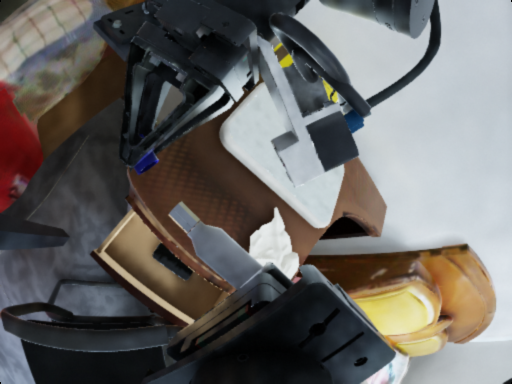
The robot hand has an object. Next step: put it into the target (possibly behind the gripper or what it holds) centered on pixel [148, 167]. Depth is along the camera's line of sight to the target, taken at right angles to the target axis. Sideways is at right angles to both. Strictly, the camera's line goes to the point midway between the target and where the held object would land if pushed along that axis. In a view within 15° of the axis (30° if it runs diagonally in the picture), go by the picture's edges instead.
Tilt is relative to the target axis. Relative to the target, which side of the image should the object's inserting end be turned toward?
Right
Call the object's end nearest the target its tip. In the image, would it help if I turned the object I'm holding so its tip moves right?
Yes
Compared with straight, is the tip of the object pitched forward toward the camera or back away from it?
The tip is pitched back away from the camera.
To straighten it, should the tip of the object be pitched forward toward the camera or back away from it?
The tip should be pitched forward toward the camera.
